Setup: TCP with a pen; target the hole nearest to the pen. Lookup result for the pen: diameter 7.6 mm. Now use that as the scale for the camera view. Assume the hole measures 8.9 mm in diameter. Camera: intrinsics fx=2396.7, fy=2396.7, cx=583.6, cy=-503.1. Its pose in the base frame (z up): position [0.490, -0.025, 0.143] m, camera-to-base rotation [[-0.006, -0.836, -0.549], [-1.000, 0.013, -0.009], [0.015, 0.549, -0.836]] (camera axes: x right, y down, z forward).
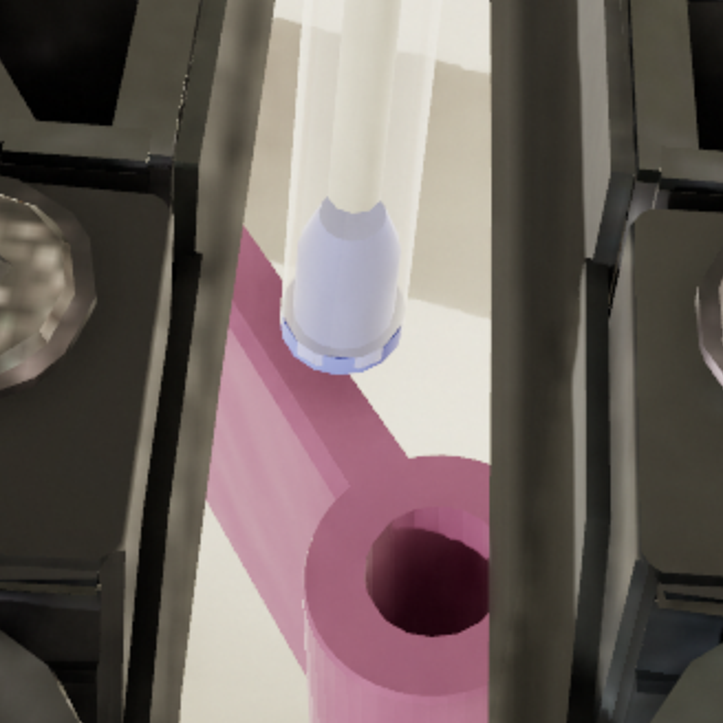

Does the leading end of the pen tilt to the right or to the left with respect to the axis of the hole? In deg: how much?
left, 5 deg
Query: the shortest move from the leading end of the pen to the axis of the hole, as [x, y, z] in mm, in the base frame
[-0.2, -6.1, 7.1]
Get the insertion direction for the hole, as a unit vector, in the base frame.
[-1.00, 0.04, 0.00]
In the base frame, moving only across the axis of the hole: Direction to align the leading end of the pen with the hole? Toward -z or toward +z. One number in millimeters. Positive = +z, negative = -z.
7.1
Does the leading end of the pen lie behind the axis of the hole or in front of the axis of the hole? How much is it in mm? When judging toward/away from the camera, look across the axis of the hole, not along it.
behind, 7.5 mm
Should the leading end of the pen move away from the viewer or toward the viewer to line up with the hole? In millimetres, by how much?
toward, 7.5 mm
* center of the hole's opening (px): x=435, y=569
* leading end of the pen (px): x=341, y=332
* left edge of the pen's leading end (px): x=279, y=332
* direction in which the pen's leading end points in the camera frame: [-0.12, 0.83, 0.55]
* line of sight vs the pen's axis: 37 deg
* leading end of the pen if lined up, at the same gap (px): x=435, y=433
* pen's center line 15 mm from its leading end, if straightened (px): x=335, y=166
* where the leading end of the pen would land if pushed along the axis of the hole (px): x=346, y=468
